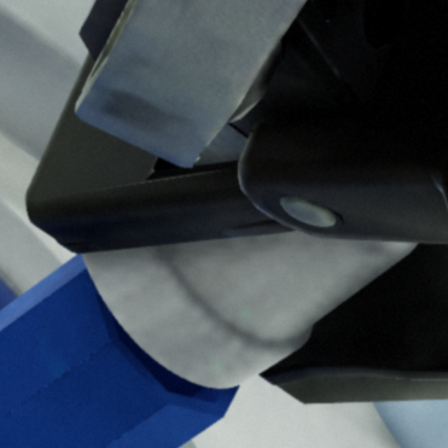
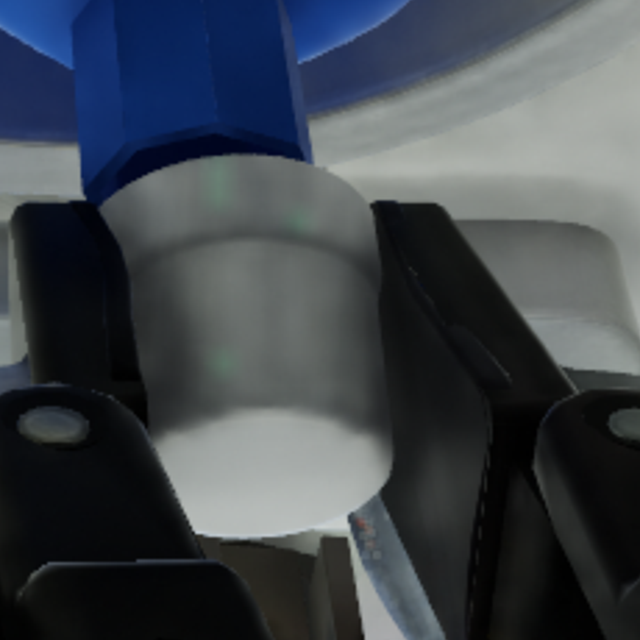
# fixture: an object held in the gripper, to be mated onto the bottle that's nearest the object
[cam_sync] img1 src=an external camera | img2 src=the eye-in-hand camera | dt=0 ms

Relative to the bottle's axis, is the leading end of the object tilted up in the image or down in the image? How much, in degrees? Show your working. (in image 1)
Leading end at (170, 267)
10 mm back along its center line: (247, 215)
If it were straight, that would be at (247, 211)
The difference has a component of 3.2 px down in the image
At about 11.05 px/mm, that's 3.2 / 11.05 = 0.3 mm
Its rear end leans asin(0.3 / 10) = 2° that way, so its leading end points up in the image
=> Up, 2°
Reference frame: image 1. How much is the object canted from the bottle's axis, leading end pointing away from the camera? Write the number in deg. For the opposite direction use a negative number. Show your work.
Leading end at (170, 267)
10 mm back along its center line: (247, 215)
If it were straight, that would be at (247, 211)
The difference has a component of 1.3 px closer to the camera
At about 5.39 px/mm, that's 1.3 / 5.39 = 0.2 mm
Its rear end leans asin(0.2 / 10) = 1° that way, so its leading end points farther from the camera
=> 1
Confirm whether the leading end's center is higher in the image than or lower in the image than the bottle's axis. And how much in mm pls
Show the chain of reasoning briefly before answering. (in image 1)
Leading end at (170, 267), bottle at (168, 322)
Gap along the axis ≈ 2.7 mm
Pushed straight on, it lands at (149, 281)
Its miss has a component of 44.2 px up in the image
Scale that way ≈ 10.84 px/mm
Offset = 44.2 / 10.84 = 4.1 mm
=> Higher, 4.1 mm
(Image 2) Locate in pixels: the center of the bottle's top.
(200, 193)
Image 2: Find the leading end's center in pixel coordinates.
(226, 243)
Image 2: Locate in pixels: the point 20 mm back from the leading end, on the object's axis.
(252, 446)
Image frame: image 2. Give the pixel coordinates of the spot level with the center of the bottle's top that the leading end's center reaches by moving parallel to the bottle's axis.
(223, 217)
